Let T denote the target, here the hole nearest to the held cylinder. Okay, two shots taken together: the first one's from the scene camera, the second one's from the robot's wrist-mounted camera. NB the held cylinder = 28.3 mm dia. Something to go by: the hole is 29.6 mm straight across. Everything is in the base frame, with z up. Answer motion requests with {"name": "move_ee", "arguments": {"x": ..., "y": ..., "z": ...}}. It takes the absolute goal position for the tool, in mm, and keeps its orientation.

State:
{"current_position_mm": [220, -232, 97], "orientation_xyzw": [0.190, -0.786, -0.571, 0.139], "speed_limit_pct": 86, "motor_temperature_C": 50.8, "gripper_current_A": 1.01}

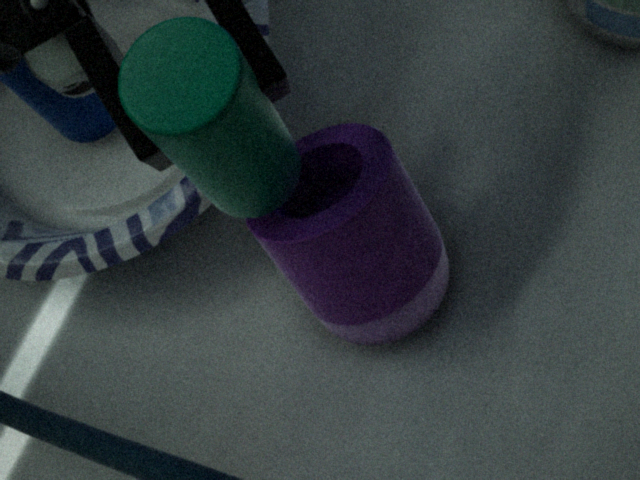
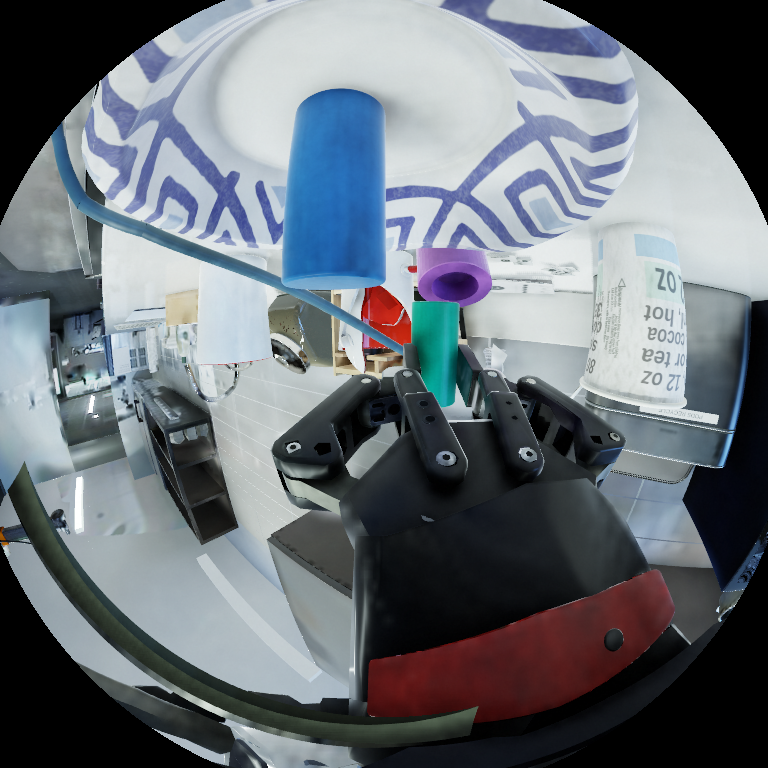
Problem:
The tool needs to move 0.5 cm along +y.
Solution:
{"name": "move_ee", "arguments": {"x": 220, "y": -227, "z": 97}}
